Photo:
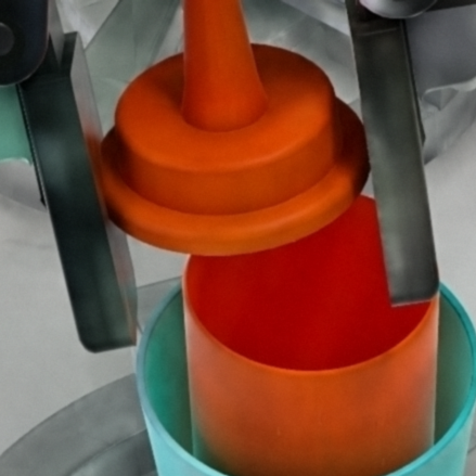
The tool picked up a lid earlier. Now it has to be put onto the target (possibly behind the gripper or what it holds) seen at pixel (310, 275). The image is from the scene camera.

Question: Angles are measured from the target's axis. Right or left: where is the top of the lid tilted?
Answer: left
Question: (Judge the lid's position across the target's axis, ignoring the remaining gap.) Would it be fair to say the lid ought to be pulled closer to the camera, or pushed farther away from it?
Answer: pushed
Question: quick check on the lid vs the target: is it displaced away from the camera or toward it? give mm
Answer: toward the camera, 3.7 mm
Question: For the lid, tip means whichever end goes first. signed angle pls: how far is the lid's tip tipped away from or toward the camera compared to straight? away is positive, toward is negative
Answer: -8.9°
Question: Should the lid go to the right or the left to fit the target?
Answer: It should go to the right.
